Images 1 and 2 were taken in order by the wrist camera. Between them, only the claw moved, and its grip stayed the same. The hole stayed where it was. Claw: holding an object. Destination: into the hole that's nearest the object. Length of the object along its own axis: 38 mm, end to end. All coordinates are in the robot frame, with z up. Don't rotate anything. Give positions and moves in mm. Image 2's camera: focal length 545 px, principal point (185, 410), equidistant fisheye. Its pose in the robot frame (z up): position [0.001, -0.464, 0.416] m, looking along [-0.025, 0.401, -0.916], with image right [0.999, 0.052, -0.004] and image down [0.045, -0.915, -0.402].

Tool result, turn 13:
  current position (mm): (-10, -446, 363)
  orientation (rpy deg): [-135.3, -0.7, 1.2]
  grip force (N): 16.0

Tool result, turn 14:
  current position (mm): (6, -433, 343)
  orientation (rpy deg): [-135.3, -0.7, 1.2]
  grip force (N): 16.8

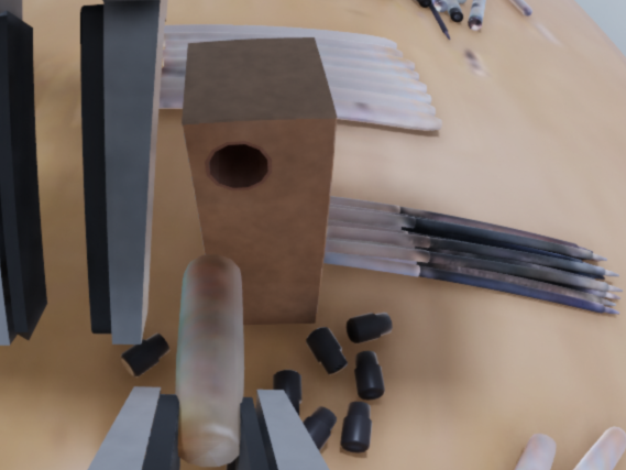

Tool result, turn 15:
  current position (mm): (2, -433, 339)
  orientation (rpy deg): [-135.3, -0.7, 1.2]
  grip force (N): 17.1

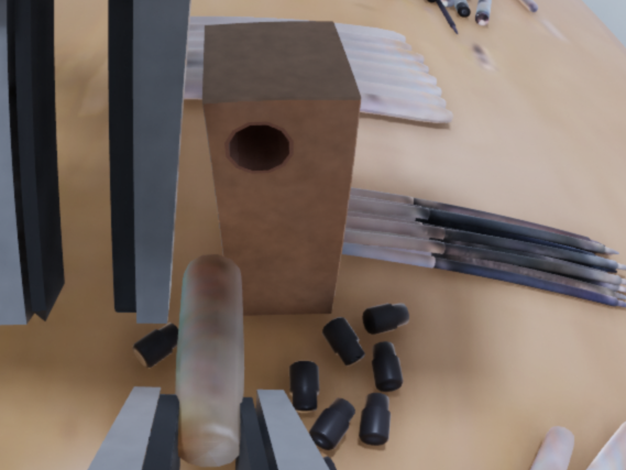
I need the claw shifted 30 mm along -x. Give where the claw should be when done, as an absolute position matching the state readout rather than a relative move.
(-28, -433, 339)
